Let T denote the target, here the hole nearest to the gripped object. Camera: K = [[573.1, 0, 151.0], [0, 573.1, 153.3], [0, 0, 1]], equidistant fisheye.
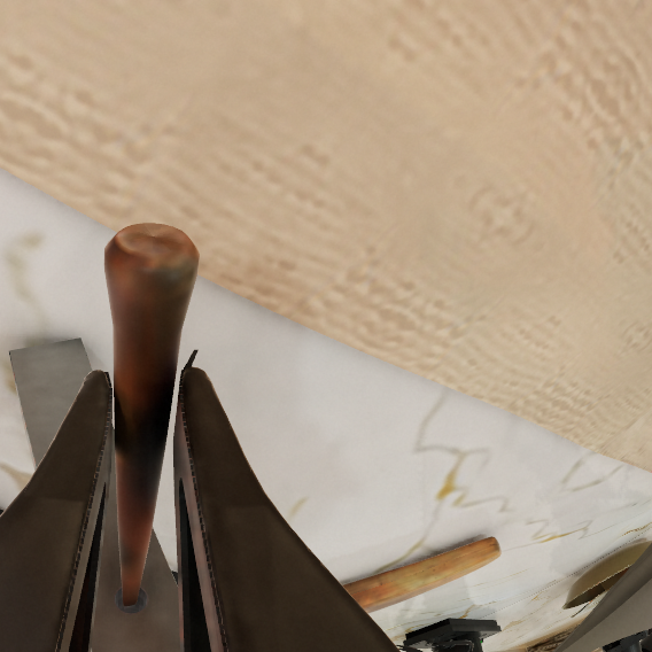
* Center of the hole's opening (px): x=131, y=599
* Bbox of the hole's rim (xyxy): [114, 585, 147, 613]
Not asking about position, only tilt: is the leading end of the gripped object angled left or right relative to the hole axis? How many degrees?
0°
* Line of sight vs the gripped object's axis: 27°
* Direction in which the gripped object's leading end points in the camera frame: [-0.06, 0.95, 0.30]
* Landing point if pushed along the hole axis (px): x=129, y=606
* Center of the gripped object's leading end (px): x=129, y=604
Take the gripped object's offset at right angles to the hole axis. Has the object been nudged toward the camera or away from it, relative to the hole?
Toward it
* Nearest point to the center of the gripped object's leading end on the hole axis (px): x=131, y=597
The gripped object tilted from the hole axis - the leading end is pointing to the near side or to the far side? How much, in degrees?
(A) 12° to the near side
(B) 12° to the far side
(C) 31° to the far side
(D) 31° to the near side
A
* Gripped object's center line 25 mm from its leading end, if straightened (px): x=131, y=577
